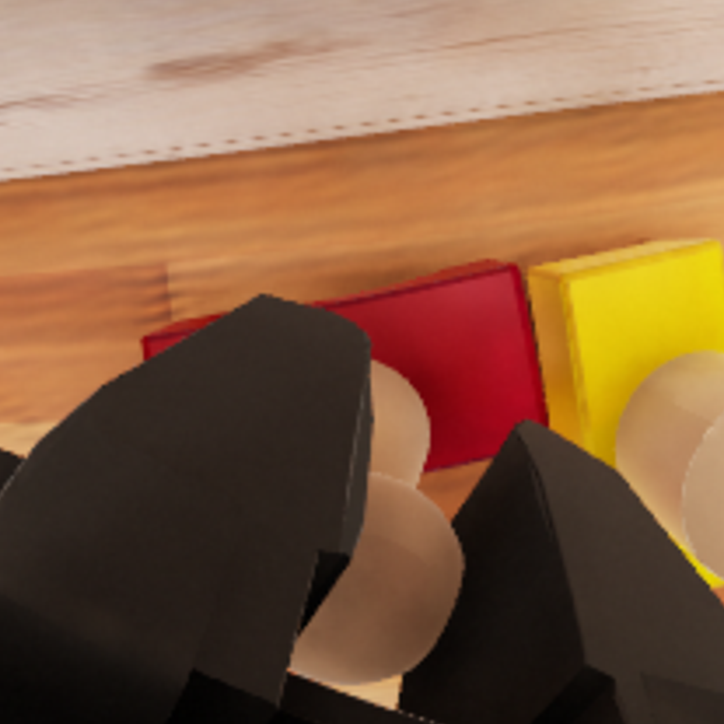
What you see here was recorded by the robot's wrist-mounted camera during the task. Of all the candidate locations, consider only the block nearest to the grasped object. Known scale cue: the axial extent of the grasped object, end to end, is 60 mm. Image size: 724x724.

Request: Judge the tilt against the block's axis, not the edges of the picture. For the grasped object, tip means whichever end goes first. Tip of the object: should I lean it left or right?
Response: Right.
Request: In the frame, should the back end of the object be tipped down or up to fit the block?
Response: up
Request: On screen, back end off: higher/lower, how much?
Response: Lower, 1.5°
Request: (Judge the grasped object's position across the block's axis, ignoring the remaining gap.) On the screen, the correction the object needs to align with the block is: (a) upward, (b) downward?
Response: (a) upward
